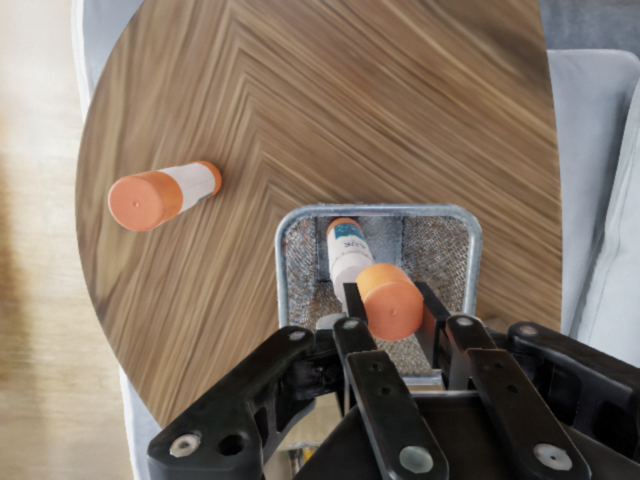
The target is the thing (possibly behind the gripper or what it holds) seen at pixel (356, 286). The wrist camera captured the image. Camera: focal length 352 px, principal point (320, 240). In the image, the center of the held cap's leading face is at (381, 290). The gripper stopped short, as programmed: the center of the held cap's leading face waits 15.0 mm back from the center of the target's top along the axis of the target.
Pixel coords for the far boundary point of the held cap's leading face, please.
(389, 316)
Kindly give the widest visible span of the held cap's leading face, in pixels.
58 px
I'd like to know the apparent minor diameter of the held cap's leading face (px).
54 px
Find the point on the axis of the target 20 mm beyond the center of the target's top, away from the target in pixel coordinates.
(361, 304)
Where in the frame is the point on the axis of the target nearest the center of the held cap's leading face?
(359, 299)
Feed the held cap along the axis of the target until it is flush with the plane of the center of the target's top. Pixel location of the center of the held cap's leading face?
(376, 278)
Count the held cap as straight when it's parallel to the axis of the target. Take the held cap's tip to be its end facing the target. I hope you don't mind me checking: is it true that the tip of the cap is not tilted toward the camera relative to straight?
Yes
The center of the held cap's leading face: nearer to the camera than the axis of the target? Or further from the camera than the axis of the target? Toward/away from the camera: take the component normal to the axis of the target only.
Nearer
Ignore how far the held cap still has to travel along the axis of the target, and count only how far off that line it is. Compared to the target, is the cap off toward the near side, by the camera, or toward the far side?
Toward the near side, 1 mm.
